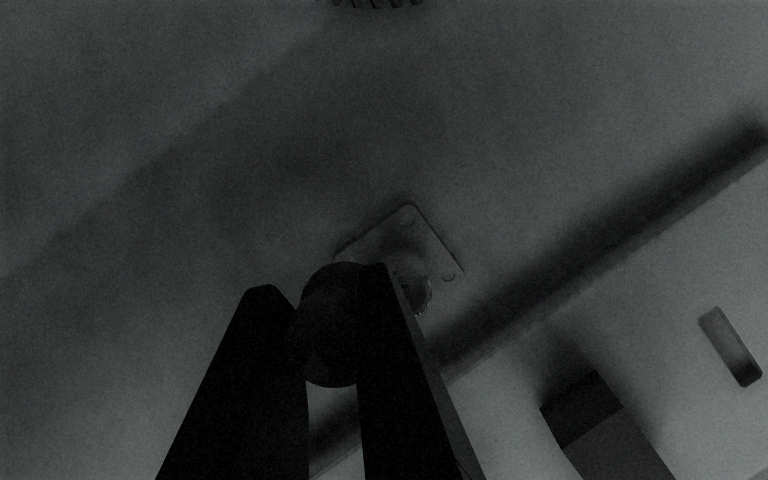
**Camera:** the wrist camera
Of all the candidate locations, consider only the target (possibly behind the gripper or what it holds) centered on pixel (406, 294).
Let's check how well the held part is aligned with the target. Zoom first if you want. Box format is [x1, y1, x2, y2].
[220, 120, 530, 430]
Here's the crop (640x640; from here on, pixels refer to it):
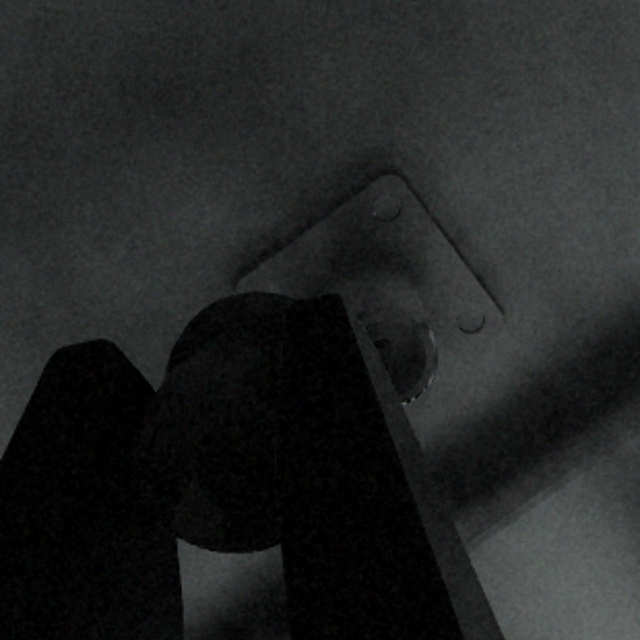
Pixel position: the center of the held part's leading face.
(267, 377)
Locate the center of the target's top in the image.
(386, 359)
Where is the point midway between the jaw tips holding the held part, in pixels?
(209, 352)
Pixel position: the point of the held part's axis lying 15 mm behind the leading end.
(223, 471)
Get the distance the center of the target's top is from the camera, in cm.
14.7 cm
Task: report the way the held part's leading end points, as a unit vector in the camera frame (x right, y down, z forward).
[0.17, -0.37, 0.92]
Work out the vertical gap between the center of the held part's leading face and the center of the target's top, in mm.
2 mm
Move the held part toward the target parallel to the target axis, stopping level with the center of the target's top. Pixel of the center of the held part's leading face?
(266, 368)
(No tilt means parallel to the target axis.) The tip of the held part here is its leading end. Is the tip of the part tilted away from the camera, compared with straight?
No
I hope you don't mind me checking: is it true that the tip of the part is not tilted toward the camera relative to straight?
No
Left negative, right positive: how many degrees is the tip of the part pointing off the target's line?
14°
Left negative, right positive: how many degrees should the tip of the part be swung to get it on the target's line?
-14°
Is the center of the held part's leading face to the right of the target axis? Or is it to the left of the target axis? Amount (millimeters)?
left, 9 mm
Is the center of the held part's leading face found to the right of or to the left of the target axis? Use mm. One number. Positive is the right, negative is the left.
-9
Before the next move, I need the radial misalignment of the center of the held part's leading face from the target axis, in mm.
9 mm
